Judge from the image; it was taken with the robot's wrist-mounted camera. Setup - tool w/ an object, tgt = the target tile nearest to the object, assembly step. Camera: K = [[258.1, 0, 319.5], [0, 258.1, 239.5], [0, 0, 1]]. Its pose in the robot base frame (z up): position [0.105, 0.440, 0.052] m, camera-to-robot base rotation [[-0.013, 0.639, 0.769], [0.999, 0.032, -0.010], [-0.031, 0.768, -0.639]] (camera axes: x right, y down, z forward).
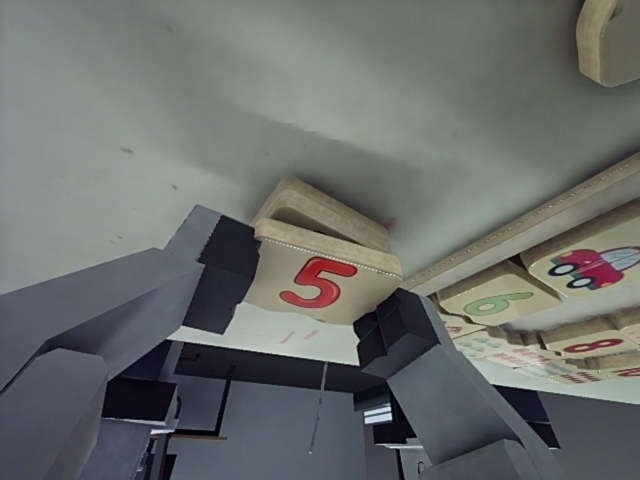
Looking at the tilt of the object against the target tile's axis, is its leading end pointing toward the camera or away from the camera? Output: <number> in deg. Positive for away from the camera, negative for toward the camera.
5

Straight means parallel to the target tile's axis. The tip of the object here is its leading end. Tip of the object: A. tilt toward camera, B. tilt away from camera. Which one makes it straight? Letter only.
A

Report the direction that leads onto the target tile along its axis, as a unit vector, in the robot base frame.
[0.00, 0.00, -1.00]

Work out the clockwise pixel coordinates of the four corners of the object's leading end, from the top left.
(258, 214), (403, 258), (353, 312), (240, 285)

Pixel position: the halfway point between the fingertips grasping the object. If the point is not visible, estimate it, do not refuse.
(314, 271)

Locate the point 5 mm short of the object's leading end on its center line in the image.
(314, 288)

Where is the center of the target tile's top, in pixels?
(313, 263)

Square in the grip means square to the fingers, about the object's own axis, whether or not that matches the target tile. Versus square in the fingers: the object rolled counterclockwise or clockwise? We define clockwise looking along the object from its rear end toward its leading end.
counterclockwise

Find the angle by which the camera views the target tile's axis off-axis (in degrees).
56

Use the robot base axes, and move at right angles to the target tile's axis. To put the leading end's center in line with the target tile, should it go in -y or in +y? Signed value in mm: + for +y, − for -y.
-0.5

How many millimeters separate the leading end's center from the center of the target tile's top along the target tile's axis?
3.0 mm

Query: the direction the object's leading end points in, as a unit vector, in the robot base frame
[0.09, 0.02, -1.00]

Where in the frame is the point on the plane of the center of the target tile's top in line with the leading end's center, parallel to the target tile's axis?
(315, 263)

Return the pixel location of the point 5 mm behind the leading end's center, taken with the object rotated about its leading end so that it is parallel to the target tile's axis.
(314, 289)

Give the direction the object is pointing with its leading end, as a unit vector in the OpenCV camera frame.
[0.05, -0.70, 0.71]

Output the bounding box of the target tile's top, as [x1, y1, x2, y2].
[239, 207, 391, 296]

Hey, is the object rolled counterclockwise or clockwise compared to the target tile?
counterclockwise

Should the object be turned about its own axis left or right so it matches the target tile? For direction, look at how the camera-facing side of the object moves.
right

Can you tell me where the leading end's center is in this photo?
(315, 273)

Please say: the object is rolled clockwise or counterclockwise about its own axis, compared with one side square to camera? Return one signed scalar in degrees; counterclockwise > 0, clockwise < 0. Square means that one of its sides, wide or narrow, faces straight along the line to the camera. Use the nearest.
-17
